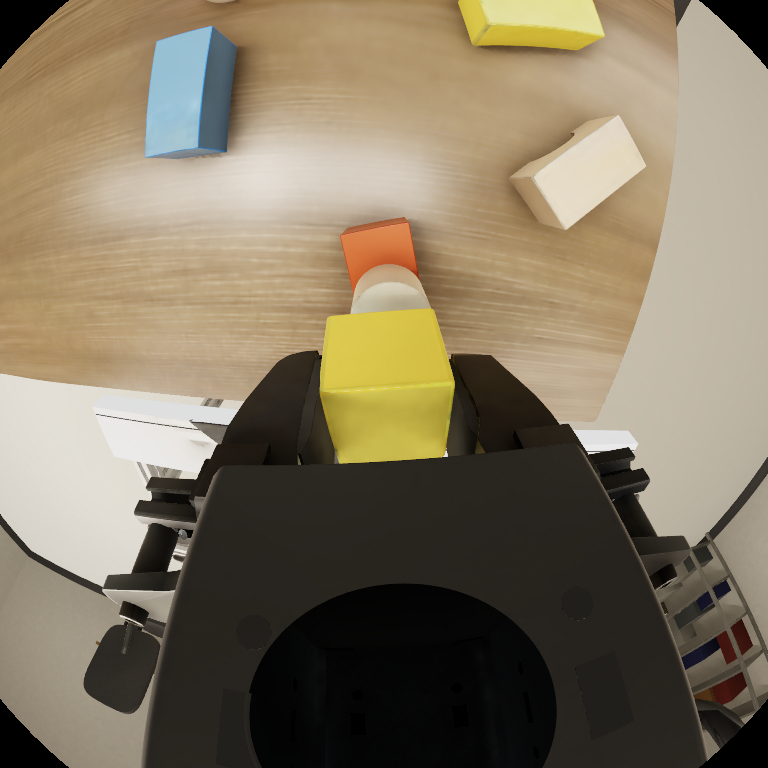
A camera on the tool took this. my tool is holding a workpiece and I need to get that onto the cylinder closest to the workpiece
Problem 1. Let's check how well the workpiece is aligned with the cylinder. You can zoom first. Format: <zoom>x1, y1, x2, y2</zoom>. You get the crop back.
<zoom>290, 210, 540, 460</zoom>
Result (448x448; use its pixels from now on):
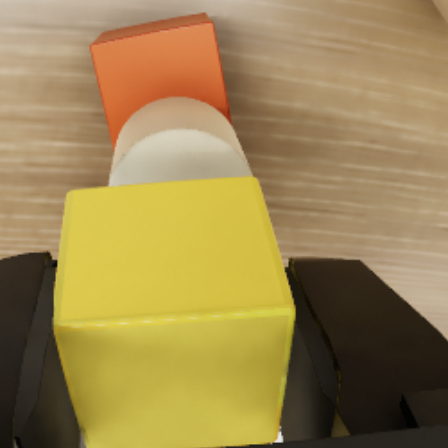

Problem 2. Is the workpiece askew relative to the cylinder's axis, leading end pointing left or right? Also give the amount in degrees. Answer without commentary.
left, 1°

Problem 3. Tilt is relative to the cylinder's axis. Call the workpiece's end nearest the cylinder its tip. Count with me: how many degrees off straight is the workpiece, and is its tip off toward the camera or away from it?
13 degrees, toward the camera.

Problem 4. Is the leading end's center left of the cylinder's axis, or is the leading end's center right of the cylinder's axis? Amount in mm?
left, 3 mm

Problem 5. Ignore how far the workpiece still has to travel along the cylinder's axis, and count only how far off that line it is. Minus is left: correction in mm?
3 mm

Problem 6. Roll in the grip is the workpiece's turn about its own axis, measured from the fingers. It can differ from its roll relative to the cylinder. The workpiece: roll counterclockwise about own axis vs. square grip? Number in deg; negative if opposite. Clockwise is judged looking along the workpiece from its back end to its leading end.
1
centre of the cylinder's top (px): (181, 202)
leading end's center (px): (167, 254)
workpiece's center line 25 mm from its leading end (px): (176, 371)
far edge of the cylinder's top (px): (184, 269)
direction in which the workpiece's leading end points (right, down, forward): [-0.05, -0.71, 0.71]
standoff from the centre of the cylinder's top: 22 mm
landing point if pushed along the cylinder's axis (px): (166, 205)
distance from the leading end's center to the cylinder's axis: 3 mm
